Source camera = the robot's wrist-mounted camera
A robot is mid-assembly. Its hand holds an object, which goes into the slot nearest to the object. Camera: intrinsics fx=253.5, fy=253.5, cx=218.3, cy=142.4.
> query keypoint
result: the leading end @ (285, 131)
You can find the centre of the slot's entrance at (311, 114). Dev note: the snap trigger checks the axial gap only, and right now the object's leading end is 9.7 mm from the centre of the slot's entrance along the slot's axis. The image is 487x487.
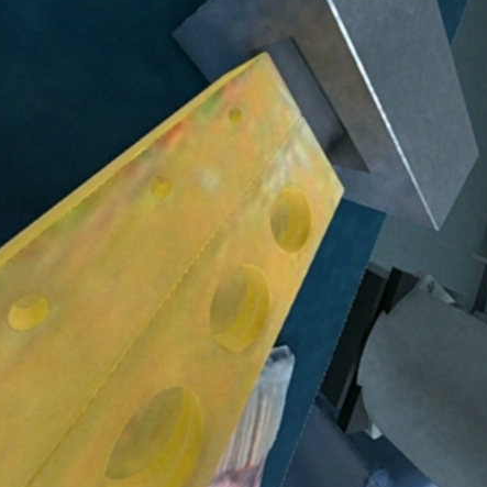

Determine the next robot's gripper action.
Tilt the object's tail end 18.7° farther from the camera, pivoting on its leading end. Twist it 4.8° clockwise, as seen from its tail end. Move the object 4.0 mm right and 7.0 mm closer to the camera. Then push it straight in.

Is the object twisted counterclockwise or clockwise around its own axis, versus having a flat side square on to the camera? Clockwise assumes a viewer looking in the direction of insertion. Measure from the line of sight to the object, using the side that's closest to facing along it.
clockwise
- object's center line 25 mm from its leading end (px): (256, 169)
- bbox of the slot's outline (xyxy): [247, 35, 371, 173]
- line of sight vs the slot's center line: 58.4°
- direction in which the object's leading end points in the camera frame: [0.59, -0.60, 0.54]
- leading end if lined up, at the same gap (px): (298, 131)
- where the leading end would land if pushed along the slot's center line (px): (298, 115)
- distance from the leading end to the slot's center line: 8.0 mm
